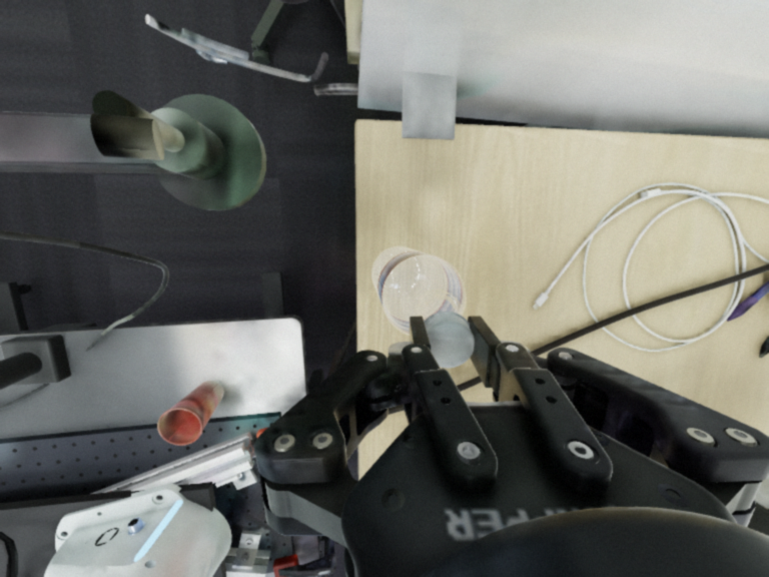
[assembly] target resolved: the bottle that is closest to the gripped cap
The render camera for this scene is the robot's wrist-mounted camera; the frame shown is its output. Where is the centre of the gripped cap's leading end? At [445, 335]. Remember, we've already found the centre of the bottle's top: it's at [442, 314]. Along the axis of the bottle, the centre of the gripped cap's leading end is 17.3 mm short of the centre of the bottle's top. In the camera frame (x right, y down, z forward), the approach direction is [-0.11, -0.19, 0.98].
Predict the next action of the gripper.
Swing the gripped cap's tail end 7° right and 7° up in the image, pivoting on its leading end. Move the gripped cap 3.4 mm right and 7.3 mm up in the image. Then guide it straight on.
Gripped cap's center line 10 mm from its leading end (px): [448, 344]
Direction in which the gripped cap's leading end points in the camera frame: [0.02, -0.30, 0.95]
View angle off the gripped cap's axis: 28°
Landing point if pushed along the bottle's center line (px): [436, 325]
